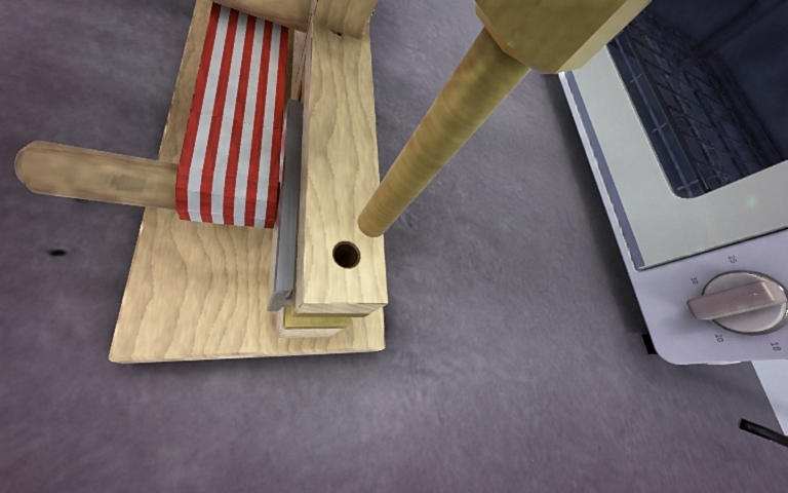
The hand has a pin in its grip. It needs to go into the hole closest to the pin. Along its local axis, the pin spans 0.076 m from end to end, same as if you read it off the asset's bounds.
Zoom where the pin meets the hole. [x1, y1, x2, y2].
[240, 130, 460, 350]
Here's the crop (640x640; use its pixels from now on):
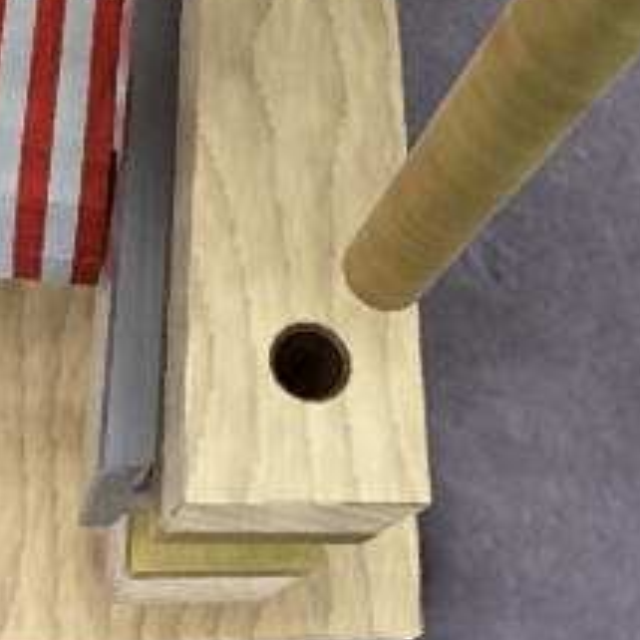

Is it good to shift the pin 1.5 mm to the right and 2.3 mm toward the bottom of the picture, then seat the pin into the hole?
No. That move goes the wrong way. Shift the pin 1.5 mm to the right and 2.3 mm toward the top of the picture. Then slide it straight in.
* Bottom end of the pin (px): (377, 280)
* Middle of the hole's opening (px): (311, 361)
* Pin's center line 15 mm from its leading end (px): (465, 166)
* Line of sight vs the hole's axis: 27 degrees
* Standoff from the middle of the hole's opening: 21.5 mm
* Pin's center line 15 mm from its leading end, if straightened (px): (470, 166)
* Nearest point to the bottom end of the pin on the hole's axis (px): (398, 255)
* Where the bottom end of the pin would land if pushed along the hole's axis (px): (293, 382)
